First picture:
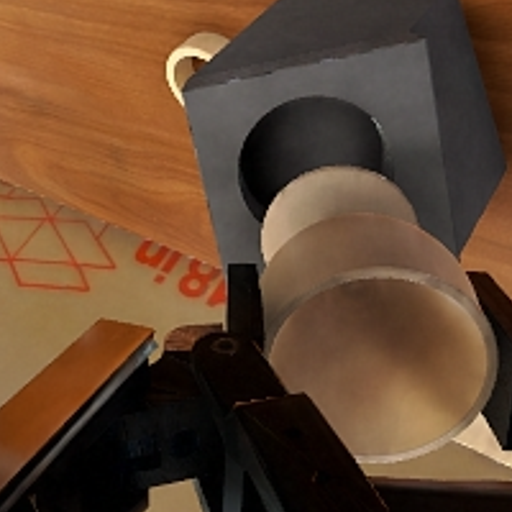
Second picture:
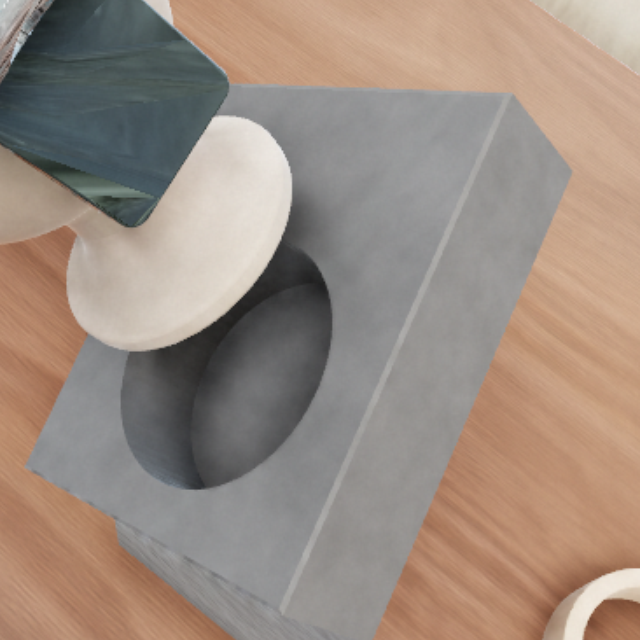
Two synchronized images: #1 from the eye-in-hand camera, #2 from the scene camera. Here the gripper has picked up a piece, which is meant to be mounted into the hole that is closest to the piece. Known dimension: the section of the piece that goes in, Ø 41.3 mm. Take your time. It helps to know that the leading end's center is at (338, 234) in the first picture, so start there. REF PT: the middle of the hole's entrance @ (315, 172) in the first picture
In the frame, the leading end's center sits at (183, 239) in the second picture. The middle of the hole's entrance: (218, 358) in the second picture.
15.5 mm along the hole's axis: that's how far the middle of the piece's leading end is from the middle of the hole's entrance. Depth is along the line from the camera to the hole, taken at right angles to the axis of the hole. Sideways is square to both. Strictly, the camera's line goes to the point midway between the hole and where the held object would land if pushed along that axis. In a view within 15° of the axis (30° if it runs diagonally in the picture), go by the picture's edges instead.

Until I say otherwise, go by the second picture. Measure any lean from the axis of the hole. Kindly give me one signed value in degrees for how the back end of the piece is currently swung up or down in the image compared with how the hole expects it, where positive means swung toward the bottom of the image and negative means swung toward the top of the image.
-6.9°

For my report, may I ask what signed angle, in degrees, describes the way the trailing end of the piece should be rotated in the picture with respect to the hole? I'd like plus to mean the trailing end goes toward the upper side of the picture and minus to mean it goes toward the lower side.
-6.9°

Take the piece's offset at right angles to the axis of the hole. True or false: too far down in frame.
False
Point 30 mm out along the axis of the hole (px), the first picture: (326, 205)
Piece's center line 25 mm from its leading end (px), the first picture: (351, 283)
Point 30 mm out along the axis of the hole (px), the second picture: (86, 280)
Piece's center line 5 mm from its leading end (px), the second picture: (164, 221)
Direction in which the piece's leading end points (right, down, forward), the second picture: [0.56, 0.47, 0.68]
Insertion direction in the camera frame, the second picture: [0.62, 0.37, 0.70]
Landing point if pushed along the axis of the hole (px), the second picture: (244, 281)
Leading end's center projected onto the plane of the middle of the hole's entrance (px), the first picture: (331, 215)

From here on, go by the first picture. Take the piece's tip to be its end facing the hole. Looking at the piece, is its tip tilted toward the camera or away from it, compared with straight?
toward

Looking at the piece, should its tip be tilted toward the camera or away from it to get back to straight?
away
